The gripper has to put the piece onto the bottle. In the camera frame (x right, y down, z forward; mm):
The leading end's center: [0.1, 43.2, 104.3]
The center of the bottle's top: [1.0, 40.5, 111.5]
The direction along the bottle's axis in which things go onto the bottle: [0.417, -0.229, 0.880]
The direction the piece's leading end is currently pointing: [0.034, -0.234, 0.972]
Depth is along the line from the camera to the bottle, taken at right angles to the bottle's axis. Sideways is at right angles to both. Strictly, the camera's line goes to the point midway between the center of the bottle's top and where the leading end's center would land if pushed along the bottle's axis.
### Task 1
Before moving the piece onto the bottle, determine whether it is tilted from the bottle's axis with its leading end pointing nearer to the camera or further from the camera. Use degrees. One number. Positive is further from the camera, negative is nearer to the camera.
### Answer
13

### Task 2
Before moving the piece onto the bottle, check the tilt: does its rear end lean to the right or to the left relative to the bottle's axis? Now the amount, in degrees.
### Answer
right, 19°

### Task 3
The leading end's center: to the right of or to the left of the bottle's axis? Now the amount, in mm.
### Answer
right, 2 mm
